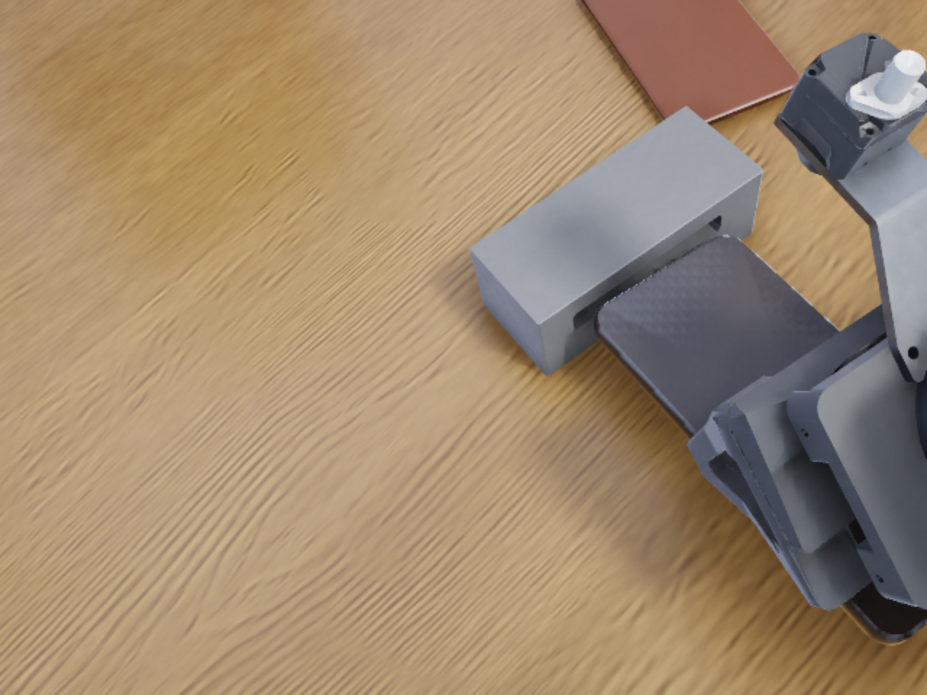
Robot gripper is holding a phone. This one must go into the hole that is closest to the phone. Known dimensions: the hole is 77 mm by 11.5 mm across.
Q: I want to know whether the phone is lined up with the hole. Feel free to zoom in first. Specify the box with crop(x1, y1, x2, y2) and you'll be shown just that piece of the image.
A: crop(470, 160, 750, 440)
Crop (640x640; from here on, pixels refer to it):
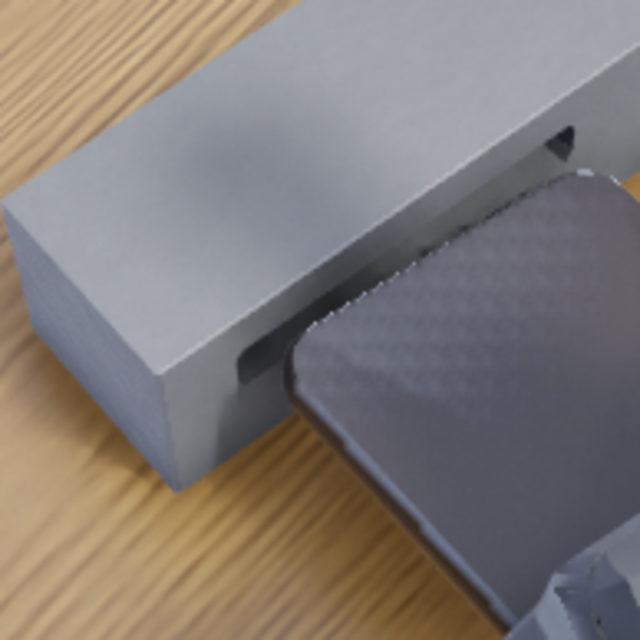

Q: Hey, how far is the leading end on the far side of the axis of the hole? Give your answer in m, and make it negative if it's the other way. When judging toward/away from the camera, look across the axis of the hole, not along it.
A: -0.0050

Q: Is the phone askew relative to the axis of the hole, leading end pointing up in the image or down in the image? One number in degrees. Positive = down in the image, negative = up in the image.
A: -1

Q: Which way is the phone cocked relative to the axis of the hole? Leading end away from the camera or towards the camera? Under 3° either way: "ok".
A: ok

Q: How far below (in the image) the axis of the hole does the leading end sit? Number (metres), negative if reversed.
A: -0.0015

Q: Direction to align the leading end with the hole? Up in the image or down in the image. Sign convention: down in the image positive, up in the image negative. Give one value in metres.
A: 0.0015

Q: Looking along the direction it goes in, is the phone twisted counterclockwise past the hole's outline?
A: No.

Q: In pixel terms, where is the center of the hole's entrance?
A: (408, 254)

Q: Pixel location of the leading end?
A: (428, 262)

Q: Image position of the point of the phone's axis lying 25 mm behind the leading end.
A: (523, 358)

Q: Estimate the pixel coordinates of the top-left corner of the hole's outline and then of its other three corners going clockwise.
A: (235, 356), (576, 120), (571, 158), (238, 389)

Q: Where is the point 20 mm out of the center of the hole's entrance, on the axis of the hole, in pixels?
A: (482, 327)

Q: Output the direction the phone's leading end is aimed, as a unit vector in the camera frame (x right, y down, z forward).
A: [-0.55, -0.69, 0.47]

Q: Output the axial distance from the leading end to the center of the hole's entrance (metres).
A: 0.0062

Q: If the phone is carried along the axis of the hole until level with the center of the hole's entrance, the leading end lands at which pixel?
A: (405, 240)

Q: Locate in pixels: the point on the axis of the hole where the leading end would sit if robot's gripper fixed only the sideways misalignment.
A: (430, 276)
